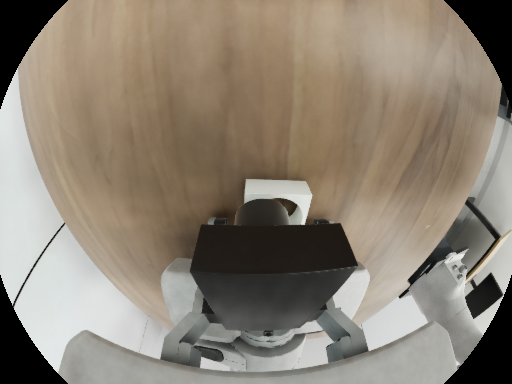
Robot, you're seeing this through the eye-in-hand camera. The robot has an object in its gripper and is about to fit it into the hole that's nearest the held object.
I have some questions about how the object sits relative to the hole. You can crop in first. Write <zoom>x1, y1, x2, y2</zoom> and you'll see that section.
<zoom>130, 150, 350, 370</zoom>
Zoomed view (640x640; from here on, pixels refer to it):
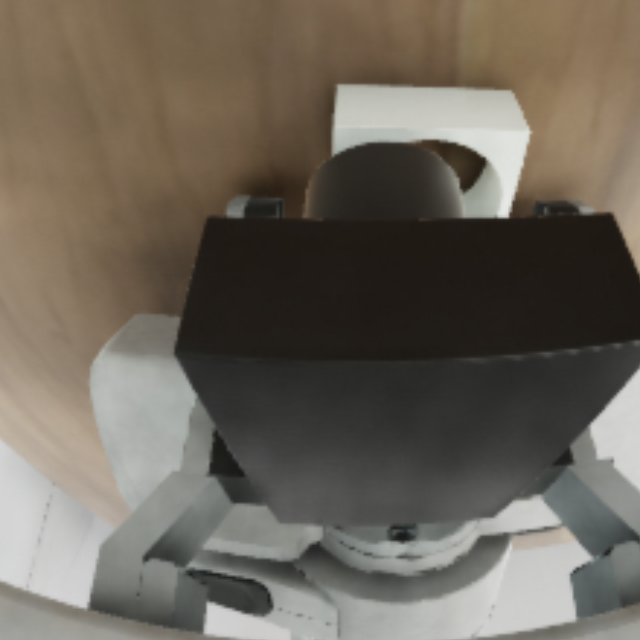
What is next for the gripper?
Tilt the object's tail end 2.8° toward the camera, pivoting on its leading end. Move the object 10.0 mm right and 11.5 mm away from the camera. Then push it straight in.
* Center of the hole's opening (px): [424, 203]
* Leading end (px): [383, 199]
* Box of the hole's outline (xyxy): [346, 140, 501, 256]
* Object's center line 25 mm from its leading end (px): [387, 287]
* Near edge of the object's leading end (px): [375, 140]
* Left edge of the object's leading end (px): [307, 206]
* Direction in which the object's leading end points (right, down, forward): [-0.01, -0.60, 0.80]
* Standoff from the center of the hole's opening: 9.6 mm
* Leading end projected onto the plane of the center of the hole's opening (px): [382, 173]
